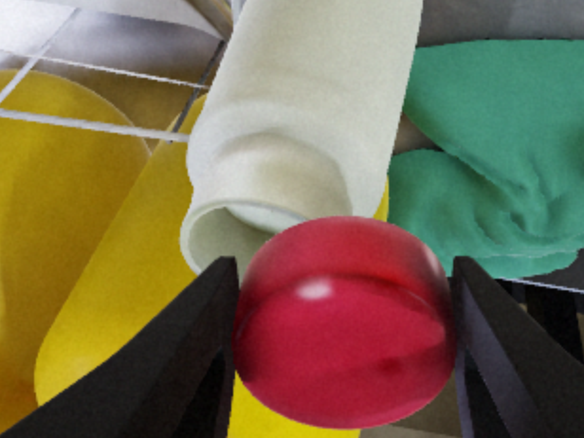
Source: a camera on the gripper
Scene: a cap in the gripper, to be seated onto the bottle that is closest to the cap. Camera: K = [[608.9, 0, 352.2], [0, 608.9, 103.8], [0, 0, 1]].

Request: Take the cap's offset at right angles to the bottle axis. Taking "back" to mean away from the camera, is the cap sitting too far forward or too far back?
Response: too far forward
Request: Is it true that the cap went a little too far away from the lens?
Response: No
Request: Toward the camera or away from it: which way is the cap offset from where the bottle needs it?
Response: Toward
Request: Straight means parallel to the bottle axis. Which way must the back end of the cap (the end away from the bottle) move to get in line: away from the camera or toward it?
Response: Away from the camera
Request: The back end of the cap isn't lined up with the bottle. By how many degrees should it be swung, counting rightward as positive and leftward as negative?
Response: -5°
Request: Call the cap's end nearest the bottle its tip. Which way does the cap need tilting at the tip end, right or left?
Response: Right
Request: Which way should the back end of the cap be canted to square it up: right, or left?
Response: It should be canted left.
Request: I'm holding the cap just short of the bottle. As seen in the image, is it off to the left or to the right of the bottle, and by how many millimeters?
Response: To the right, 17.9 mm
